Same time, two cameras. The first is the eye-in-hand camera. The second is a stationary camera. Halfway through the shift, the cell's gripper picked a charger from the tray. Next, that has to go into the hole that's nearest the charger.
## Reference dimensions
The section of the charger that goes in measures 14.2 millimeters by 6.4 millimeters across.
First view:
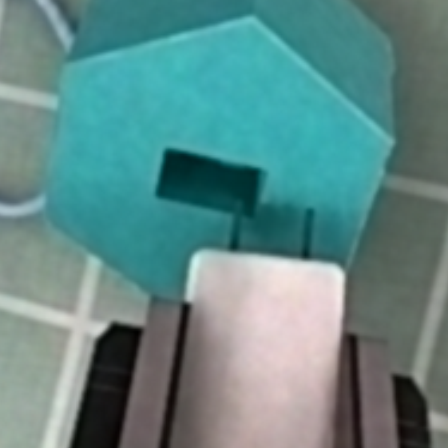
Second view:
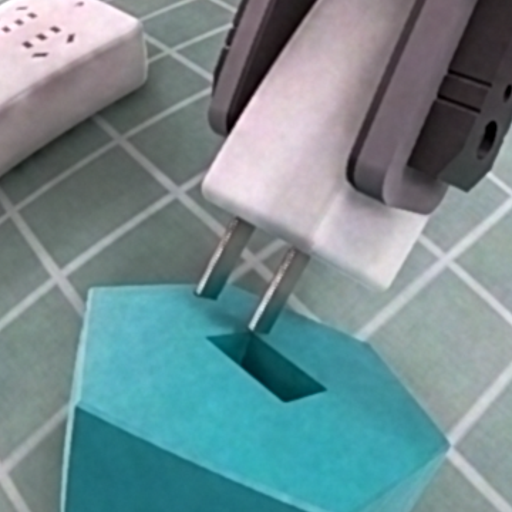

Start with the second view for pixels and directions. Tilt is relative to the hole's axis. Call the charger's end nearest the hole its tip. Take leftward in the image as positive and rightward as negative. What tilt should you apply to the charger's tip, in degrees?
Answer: -8.0°
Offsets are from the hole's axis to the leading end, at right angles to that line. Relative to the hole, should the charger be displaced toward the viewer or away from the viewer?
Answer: Toward the viewer
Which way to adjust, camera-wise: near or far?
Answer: Near.
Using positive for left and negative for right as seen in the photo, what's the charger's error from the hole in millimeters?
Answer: +8 mm
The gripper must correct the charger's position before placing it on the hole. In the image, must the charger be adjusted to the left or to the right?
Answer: To the right
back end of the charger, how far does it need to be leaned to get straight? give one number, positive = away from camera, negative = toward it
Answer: -12.1°
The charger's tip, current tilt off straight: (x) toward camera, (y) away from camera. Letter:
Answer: x
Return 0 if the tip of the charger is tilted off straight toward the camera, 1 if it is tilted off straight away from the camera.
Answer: 0
